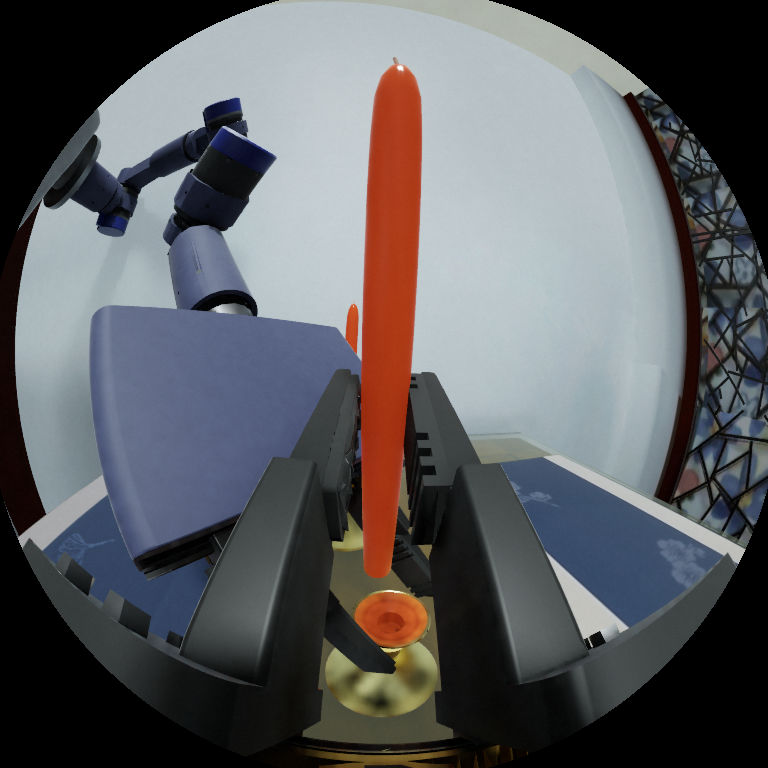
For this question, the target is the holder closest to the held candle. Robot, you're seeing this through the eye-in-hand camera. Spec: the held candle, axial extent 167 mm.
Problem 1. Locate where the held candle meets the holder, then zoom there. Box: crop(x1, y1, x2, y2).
crop(250, 460, 490, 700)
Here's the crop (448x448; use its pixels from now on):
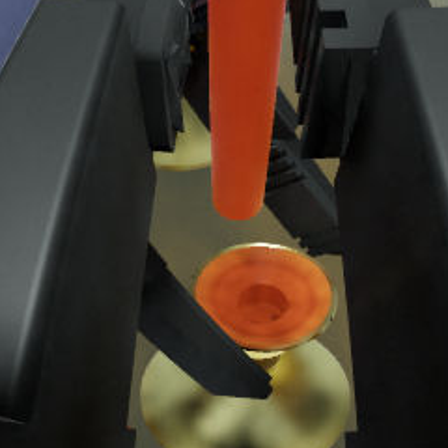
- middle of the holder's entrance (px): [263, 292]
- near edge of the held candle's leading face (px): [234, 222]
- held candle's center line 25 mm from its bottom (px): [240, 146]
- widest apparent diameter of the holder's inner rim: 131 px
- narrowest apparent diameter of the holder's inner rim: 95 px
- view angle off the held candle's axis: 27 deg
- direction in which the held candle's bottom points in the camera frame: [-0.04, 0.91, 0.42]
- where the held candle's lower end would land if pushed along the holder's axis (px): [233, 253]
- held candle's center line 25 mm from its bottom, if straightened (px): [244, 119]
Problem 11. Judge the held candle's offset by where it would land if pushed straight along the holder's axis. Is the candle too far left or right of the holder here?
left
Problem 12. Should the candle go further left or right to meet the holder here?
right
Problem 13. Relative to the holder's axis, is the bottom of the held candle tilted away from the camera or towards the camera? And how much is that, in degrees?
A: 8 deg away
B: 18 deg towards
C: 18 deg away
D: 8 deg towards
C
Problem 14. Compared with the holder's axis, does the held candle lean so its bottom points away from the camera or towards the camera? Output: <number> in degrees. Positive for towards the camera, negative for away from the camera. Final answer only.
-18
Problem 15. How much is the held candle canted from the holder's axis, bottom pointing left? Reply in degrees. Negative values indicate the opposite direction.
0
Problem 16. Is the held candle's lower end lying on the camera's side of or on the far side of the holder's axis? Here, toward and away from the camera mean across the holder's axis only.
far side
